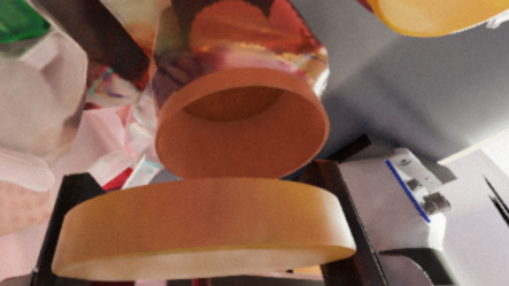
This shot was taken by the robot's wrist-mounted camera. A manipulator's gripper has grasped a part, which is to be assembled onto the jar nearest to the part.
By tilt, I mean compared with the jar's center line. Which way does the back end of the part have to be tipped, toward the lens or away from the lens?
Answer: Toward the lens

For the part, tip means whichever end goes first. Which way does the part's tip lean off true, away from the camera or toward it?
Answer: Toward

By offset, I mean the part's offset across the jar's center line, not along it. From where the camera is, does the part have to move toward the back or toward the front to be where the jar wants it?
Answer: back
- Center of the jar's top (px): (240,148)
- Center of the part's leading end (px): (203,226)
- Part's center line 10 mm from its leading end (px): (205,263)
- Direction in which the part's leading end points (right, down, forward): [-0.06, -0.80, 0.60]

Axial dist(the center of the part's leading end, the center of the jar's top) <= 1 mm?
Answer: No
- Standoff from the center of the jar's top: 34.6 mm
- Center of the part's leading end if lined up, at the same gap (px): (255,232)
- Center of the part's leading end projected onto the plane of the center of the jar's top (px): (200,138)
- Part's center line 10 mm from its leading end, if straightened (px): (205,262)
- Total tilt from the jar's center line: 7°
